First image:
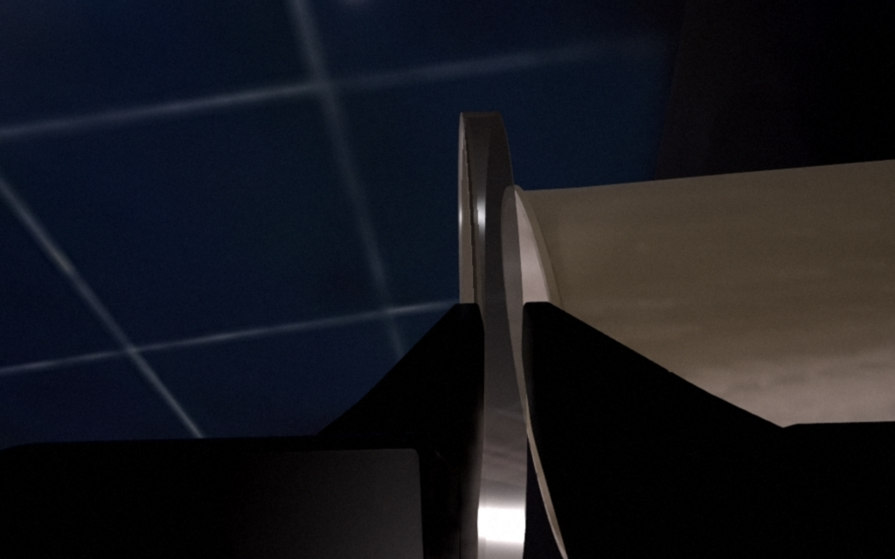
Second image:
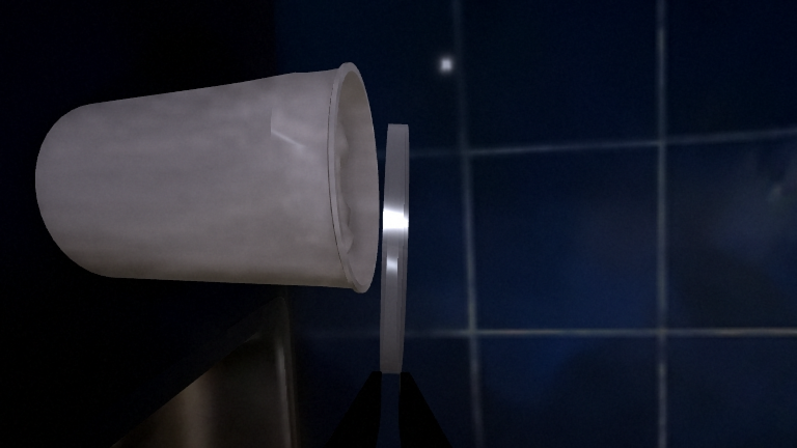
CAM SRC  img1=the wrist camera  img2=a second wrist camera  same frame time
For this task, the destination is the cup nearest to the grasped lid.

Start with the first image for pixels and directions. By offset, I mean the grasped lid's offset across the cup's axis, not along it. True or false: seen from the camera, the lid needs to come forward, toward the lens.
False
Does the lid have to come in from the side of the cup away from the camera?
No
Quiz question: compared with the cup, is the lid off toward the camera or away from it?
Toward it
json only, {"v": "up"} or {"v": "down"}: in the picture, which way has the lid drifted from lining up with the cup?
{"v": "up"}
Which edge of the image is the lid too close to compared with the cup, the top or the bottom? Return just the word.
top
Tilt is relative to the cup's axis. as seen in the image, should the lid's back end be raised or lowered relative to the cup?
it should be lowered.
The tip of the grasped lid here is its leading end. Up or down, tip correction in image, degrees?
Up 7.1°
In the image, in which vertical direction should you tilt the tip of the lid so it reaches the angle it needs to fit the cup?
Up
